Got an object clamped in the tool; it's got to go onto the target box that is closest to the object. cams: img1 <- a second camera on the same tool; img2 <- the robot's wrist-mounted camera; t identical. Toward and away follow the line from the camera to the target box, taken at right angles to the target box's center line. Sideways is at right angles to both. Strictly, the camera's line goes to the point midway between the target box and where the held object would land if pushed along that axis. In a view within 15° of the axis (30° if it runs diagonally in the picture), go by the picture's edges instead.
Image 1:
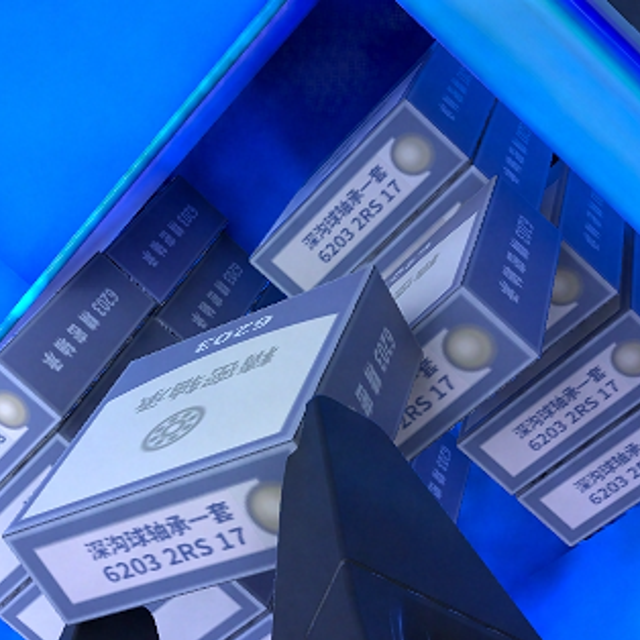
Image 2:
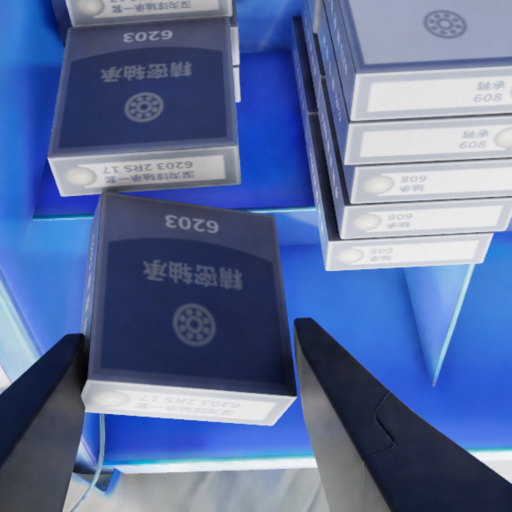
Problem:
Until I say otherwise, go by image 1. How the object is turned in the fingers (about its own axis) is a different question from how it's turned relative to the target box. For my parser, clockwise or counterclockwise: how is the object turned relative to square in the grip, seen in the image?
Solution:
clockwise

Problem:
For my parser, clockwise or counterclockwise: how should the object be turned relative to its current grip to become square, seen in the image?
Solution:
counterclockwise

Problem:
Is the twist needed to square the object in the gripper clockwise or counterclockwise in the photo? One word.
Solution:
counterclockwise

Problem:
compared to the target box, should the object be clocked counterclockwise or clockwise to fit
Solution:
counterclockwise

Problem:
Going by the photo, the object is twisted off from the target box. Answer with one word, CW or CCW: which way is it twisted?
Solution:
CW

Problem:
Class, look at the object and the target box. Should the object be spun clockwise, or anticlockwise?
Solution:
anticlockwise

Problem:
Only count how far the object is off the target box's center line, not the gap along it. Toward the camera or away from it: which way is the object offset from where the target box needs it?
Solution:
Away

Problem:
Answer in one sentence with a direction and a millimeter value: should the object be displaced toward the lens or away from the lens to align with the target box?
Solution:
It should be displaced 5 mm toward the lens.
